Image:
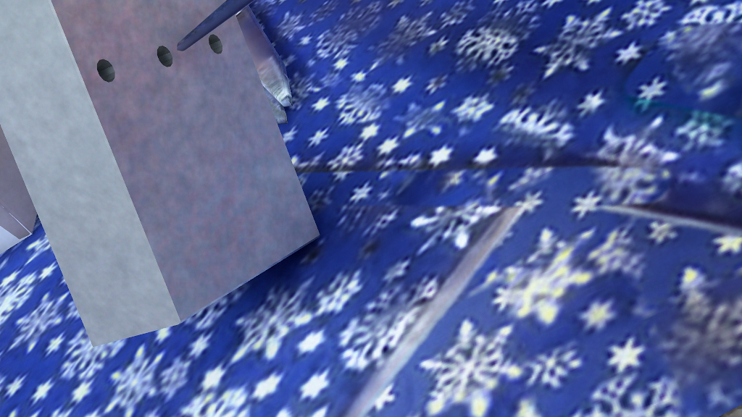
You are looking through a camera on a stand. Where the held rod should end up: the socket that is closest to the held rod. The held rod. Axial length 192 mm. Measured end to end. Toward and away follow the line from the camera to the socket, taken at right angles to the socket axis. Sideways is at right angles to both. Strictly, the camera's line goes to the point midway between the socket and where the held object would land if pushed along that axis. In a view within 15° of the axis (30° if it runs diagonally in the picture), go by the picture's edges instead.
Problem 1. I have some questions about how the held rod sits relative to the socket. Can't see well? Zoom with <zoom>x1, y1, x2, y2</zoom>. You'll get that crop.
<zoom>130, 0, 250, 120</zoom>
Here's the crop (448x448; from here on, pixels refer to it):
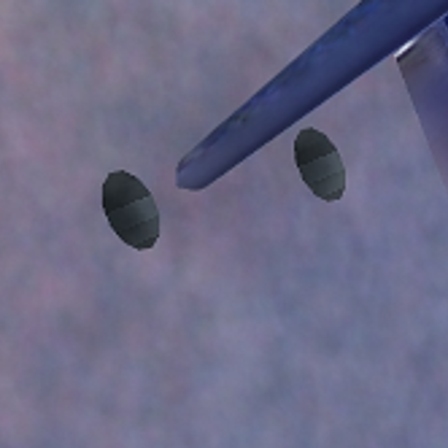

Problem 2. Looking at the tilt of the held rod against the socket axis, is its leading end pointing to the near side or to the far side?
near side

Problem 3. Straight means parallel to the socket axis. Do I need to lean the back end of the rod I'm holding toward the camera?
Yes.

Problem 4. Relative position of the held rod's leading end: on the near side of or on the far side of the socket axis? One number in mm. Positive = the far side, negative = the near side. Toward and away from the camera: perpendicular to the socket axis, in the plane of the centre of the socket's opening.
0

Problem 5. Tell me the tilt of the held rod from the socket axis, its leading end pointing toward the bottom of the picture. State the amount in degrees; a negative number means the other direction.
14

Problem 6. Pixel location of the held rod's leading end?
(176, 186)

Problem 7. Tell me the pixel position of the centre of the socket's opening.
(131, 210)

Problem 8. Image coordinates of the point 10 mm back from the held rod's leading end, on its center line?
(299, 88)

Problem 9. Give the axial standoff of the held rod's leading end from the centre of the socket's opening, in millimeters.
4

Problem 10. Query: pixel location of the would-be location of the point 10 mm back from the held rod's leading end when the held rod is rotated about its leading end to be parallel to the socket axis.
(299, 132)

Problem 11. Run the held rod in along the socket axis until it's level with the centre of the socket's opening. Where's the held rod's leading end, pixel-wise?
(128, 207)
